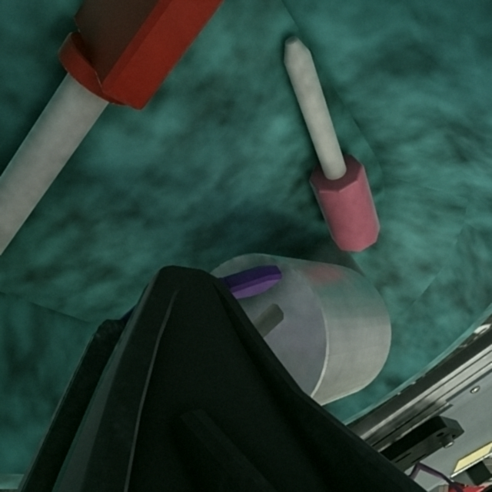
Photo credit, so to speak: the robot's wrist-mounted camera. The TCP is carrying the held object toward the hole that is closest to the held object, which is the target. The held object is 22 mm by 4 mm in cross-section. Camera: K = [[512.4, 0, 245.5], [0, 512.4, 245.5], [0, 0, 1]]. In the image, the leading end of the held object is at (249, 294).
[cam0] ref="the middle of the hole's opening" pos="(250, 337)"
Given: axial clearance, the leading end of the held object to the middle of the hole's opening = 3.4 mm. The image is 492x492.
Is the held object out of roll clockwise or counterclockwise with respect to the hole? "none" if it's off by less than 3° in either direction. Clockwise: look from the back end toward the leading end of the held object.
clockwise

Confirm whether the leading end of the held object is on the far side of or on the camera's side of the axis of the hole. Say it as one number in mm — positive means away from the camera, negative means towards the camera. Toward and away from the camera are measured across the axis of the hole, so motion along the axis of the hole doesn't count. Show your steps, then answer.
Leading end at (249, 294), hole at (250, 337)
Gap along the axis ≈ 3.4 mm
Pushed straight in, it lands at (256, 294)
Its miss has a component of 8.7 px towards the camera
Scale that way ≈ 3.35 px/mm
Offset = 8.7 / 3.35 = 2.6 mm
So: -2.6

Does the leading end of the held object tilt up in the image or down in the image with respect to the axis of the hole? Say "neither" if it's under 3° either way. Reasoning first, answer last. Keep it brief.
Leading end at (249, 294)
10 mm back along its center line: (225, 298)
If it were straight, that would be at (225, 293)
The difference has a component of 4.5 px down in the image
At about 4.37 px/mm, that's 4.5 / 4.37 = 1.0 mm
Its back end leans asin(1.0 / 10) = 6° that way, so its leading end points up in the image
So: up
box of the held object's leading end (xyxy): [218, 265, 282, 321]
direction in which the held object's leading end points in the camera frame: [0.55, -0.01, 0.83]
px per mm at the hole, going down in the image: 4.0
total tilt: 6°
